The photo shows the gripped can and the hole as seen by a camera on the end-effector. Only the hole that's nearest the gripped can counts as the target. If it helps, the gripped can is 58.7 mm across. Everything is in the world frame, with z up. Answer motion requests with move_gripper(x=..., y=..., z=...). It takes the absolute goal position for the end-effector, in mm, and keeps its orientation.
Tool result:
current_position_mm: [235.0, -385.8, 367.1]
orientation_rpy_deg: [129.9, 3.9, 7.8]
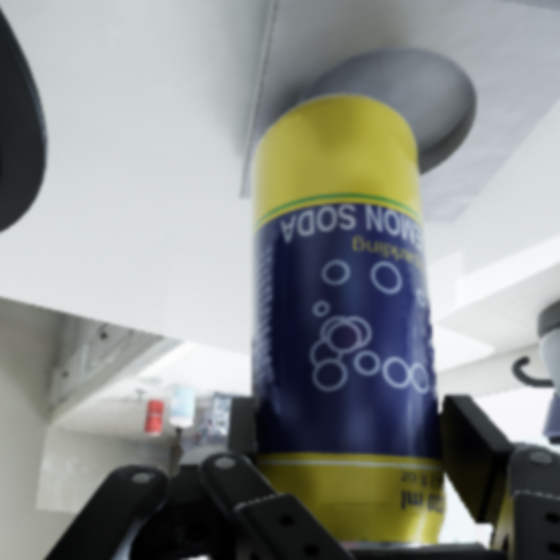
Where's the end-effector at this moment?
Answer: [235.0, -385.8, 367.1]
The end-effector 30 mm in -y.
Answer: move_gripper(x=235.0, y=-415.8, z=367.1)
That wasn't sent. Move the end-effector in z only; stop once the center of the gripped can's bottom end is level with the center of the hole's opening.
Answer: move_gripper(x=235.0, y=-385.8, z=362.8)
